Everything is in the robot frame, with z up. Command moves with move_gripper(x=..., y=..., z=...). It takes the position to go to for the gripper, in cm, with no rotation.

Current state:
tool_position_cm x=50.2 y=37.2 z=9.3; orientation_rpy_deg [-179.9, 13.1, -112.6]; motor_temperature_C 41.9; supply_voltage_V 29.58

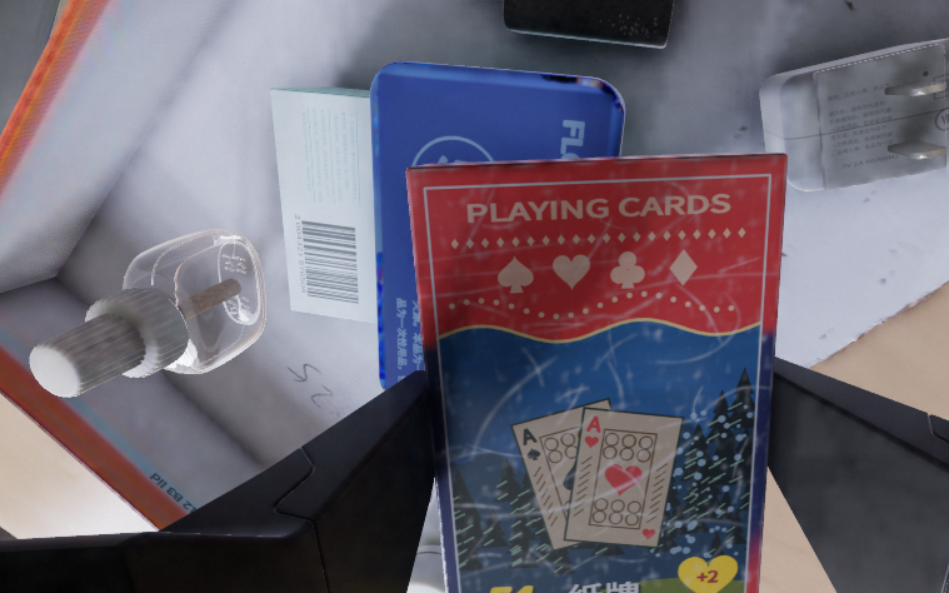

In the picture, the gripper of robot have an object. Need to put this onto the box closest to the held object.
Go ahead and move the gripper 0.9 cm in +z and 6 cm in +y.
move_gripper(x=50.2, y=43.2, z=10.2)
